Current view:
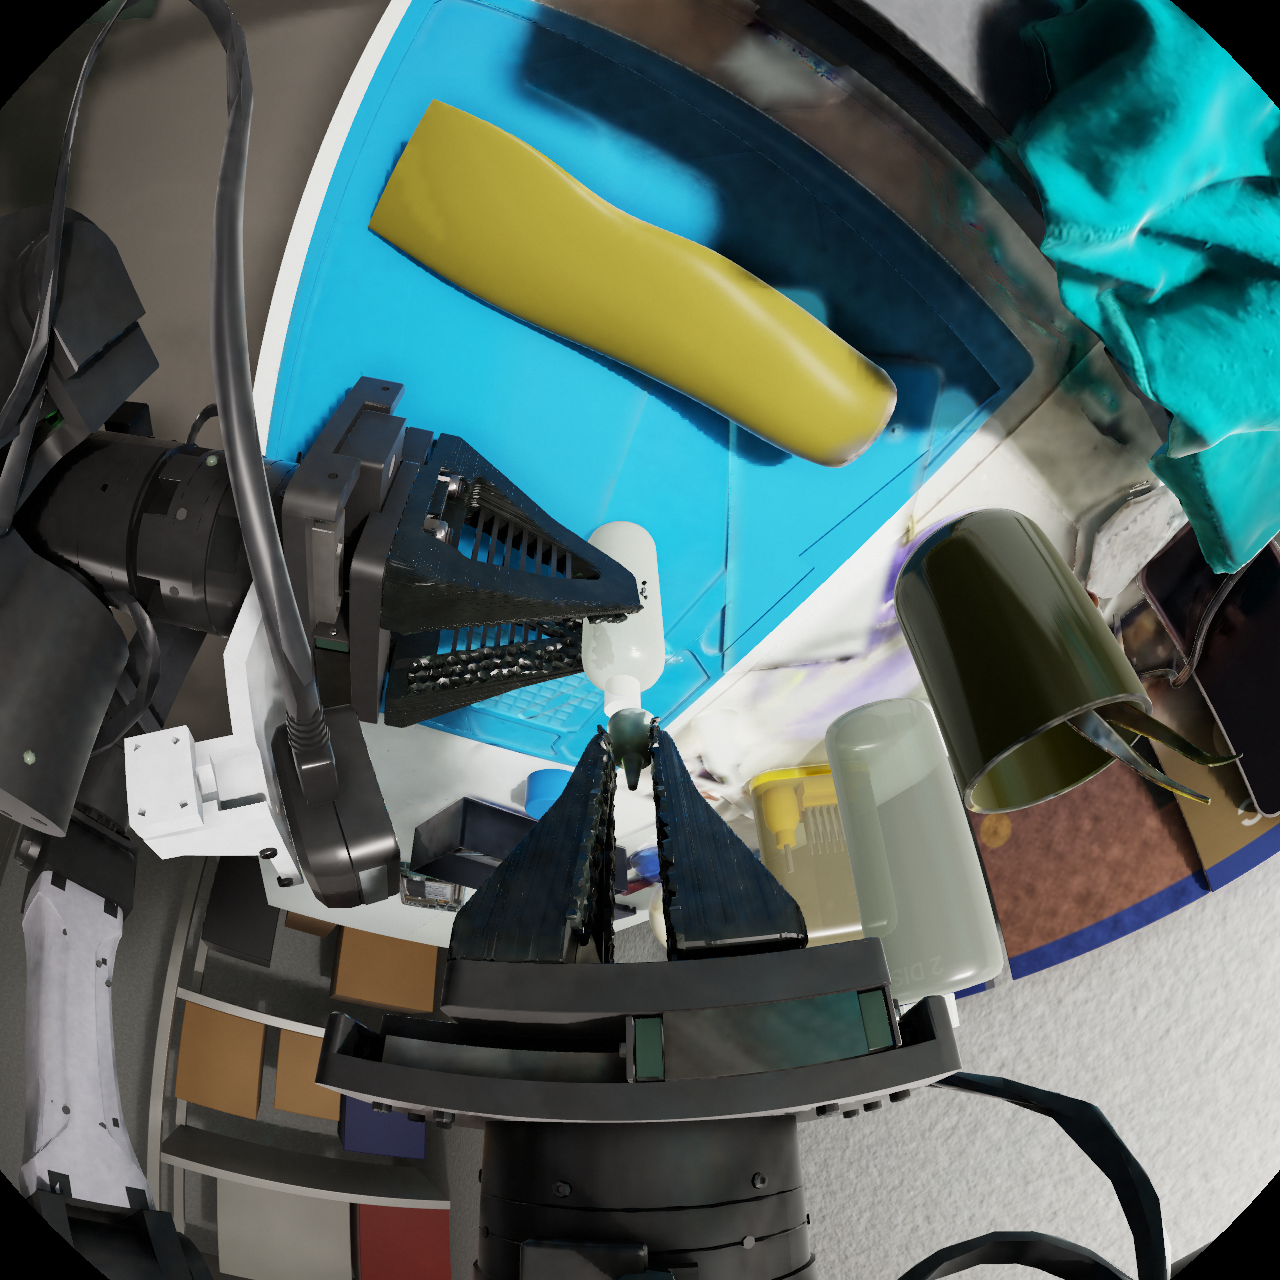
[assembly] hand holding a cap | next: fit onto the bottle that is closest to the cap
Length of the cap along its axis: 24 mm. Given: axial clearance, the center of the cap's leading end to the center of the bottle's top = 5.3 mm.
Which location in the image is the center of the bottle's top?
[622, 710]

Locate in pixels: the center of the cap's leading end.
[632, 726]

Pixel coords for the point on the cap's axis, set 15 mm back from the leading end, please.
[632, 763]

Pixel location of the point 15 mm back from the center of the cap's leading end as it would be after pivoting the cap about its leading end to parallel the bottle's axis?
[633, 771]

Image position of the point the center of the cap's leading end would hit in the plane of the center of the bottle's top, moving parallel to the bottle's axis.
[632, 711]

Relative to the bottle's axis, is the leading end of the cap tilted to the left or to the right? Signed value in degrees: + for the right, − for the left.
1

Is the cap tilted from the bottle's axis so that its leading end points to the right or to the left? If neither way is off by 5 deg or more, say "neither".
neither

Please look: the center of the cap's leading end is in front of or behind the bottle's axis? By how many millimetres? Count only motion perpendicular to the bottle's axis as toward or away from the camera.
0.6 mm behind

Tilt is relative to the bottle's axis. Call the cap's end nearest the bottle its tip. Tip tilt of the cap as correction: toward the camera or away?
As correction, the tip should be tilted 14° toward the camera.

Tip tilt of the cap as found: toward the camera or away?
As found, the tip is tilted 14° away from the camera.
